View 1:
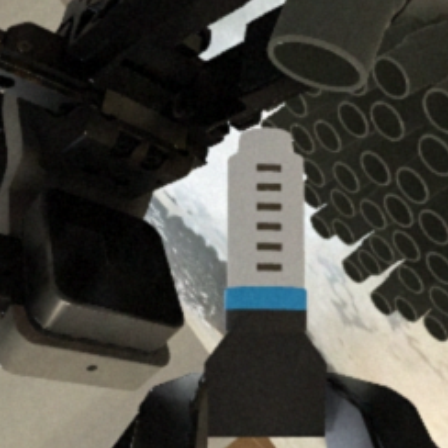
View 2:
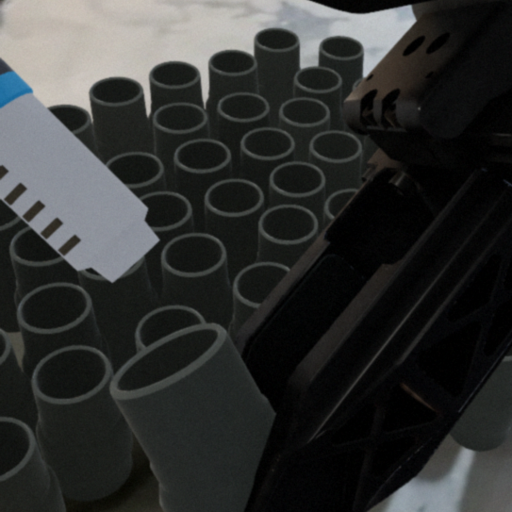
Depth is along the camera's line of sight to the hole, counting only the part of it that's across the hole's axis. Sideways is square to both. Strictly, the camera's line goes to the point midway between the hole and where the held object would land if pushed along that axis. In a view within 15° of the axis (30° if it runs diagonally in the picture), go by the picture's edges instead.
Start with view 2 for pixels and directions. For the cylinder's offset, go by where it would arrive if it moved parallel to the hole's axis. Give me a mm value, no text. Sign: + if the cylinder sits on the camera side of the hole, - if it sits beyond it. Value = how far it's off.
3.0

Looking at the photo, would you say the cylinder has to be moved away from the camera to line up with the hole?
Yes

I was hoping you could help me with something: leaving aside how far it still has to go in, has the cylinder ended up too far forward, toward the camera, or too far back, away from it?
forward

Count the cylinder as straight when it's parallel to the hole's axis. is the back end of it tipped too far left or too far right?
left

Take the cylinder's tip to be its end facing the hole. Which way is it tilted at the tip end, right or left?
right

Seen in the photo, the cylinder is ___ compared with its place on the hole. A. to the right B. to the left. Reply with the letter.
A

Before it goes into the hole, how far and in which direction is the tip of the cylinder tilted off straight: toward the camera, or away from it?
12° toward the camera

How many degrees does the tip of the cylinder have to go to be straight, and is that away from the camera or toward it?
12°, away from the camera

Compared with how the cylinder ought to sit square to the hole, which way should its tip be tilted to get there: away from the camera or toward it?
Away from the camera
